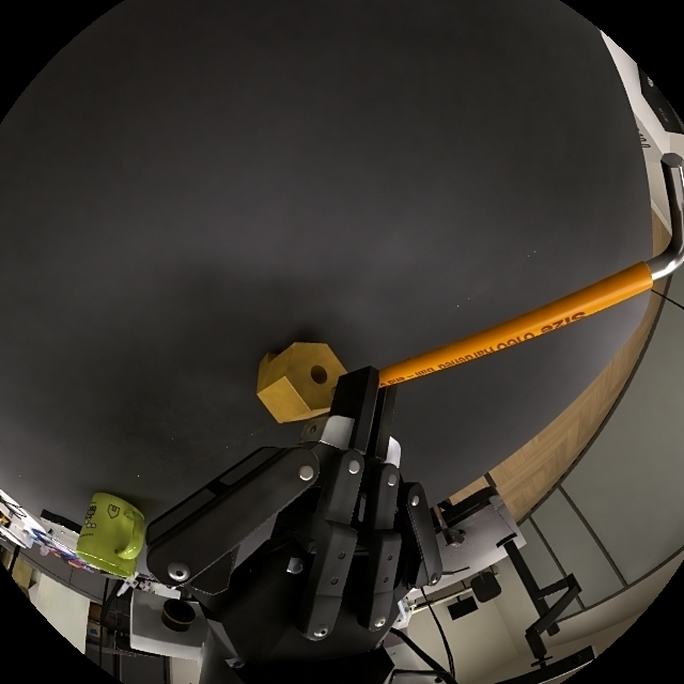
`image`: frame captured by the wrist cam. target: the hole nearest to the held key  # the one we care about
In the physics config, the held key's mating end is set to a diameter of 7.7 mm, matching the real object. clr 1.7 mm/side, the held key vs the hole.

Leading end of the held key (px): (334, 392)
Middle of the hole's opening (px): (319, 374)
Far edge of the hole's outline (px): (326, 371)
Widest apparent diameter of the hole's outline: 20 px
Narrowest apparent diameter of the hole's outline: 15 px
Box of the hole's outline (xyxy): [310, 365, 327, 384]
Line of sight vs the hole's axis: 41 degrees
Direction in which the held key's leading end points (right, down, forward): [-0.62, 0.32, 0.72]
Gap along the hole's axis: 7.4 mm
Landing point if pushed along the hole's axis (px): (325, 396)
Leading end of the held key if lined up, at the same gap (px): (327, 370)
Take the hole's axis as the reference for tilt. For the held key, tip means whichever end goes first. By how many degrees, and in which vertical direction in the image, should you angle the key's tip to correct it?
4° down
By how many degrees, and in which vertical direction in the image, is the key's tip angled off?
4° up
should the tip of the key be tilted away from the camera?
no
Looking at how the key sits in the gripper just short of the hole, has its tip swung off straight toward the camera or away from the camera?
Its tip has swung 4° away from the camera.
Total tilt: 6 degrees
